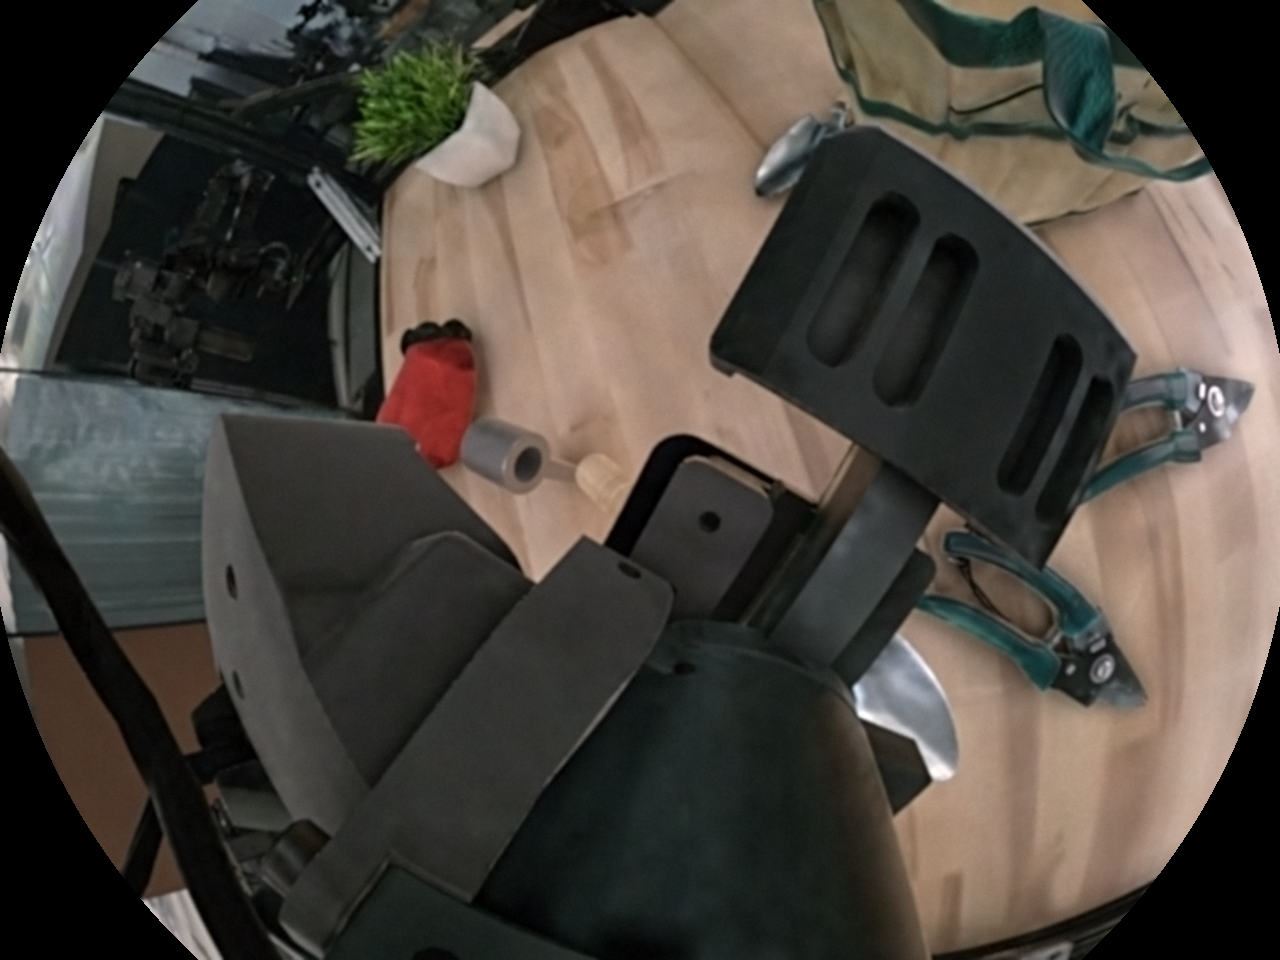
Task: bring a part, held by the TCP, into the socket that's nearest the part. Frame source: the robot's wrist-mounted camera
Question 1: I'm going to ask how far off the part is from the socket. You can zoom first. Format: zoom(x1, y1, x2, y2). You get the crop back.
zoom(450, 350, 620, 520)
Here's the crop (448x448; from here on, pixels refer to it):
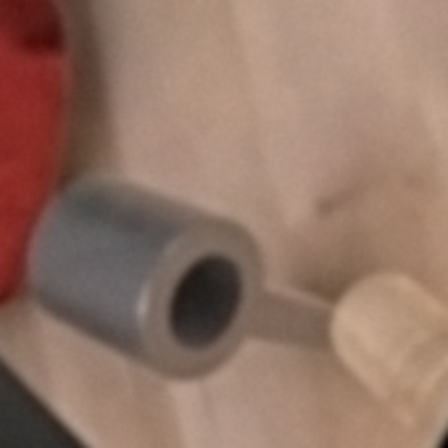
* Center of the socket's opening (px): (206, 302)
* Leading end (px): (365, 310)
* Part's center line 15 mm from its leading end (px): (419, 358)
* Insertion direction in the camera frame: [-0.83, -0.33, 0.45]
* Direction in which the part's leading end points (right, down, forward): [-0.62, -0.51, 0.60]
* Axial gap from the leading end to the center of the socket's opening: 30 mm
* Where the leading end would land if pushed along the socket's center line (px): (231, 255)
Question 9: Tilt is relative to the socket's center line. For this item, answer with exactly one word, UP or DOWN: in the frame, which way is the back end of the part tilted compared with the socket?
DOWN
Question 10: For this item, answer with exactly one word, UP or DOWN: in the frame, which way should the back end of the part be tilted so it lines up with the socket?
UP
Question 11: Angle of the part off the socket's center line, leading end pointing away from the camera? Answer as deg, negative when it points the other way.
11
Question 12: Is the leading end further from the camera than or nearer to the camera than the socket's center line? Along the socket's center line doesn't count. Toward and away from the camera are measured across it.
Further
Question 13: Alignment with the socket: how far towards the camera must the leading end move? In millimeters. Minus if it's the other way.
1
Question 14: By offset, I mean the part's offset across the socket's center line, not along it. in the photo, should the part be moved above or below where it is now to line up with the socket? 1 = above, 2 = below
2
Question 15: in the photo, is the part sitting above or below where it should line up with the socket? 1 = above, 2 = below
1
